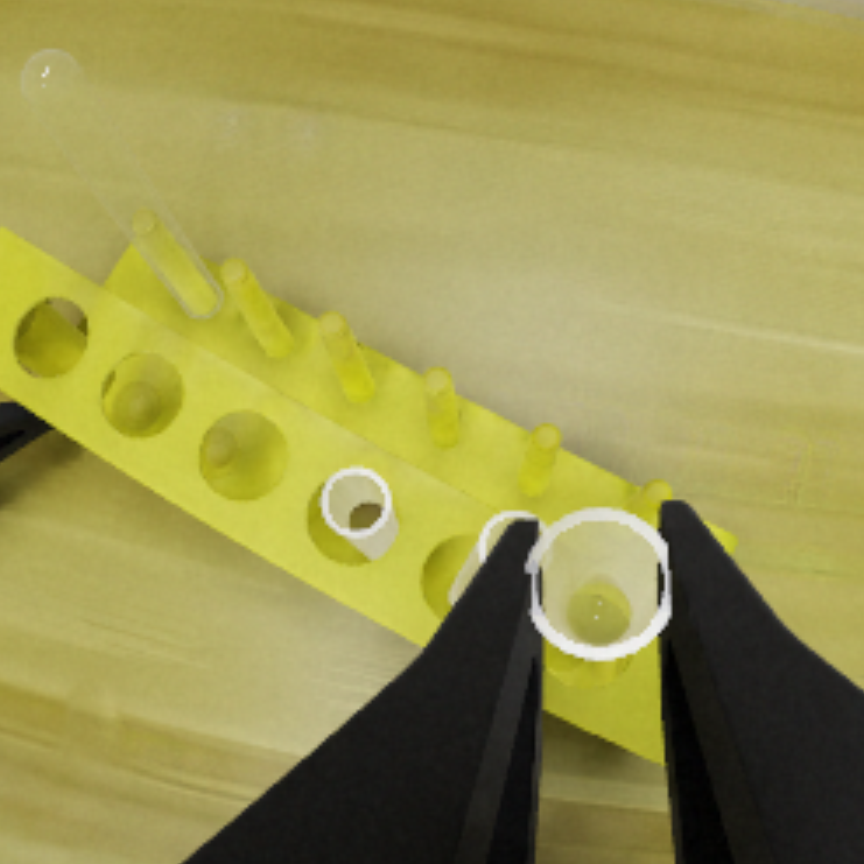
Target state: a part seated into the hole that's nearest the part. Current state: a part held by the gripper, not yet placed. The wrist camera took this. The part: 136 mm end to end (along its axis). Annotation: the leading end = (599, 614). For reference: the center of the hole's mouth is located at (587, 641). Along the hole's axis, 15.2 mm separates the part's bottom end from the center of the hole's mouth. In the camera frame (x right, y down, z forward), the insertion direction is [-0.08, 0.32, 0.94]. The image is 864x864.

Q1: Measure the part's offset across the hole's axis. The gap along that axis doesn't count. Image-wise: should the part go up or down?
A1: Down
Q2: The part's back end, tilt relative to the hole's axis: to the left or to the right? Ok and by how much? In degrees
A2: Left, 6°
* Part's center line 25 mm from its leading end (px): (599, 611)
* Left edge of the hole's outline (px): (539, 641)
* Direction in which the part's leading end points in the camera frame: [0.03, 0.31, 0.95]
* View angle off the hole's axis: 6°
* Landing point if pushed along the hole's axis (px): (591, 616)
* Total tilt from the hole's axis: 7°
